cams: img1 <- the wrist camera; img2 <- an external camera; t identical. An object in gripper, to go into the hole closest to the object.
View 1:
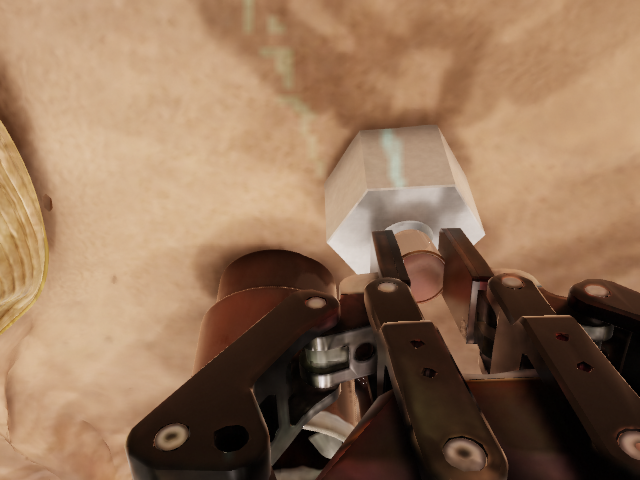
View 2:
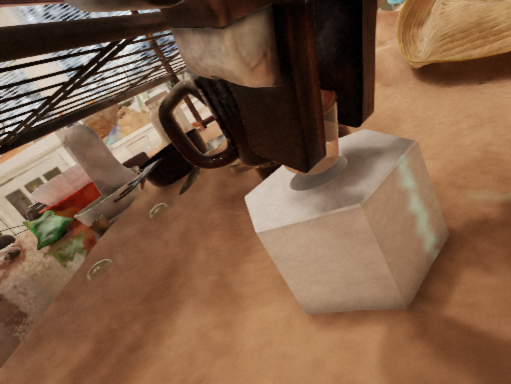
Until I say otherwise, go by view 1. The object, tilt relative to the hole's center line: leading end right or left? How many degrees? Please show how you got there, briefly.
Leading end at (407,251)
10 mm back along its center line: (413,264)
If it were straight, that would be at (411,272)
The difference has a component of 3.1 px right
At about 2.93 px/mm, that's 3.1 / 2.93 = 1.1 mm
Its back end leans asin(1.1 / 10) = 6° that way, so its leading end points left
Answer: 6° left

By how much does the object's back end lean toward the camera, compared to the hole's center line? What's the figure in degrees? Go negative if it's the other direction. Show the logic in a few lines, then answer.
Leading end at (407,251)
10 mm back along its center line: (413,264)
If it were straight, that would be at (411,272)
The difference has a component of 6.6 px toward the camera
At about 1.8 px/mm, that's 6.6 / 1.8 = 3.7 mm
Its back end leans asin(3.7 / 10) = 22° that way, so its leading end points away from the camera
Answer: 22
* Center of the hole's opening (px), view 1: (405,239)
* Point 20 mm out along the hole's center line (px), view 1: (413,282)
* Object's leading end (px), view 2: (310,157)
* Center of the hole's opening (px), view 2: (317,172)
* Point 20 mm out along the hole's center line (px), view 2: (290,116)
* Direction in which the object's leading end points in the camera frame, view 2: [0.25, 0.73, 0.64]
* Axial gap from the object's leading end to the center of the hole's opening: 5.8 mm
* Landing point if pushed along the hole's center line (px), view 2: (317,172)
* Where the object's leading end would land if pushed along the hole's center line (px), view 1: (405,239)

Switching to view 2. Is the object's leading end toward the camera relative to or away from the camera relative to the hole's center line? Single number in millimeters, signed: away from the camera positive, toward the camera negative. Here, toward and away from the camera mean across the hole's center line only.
0.0
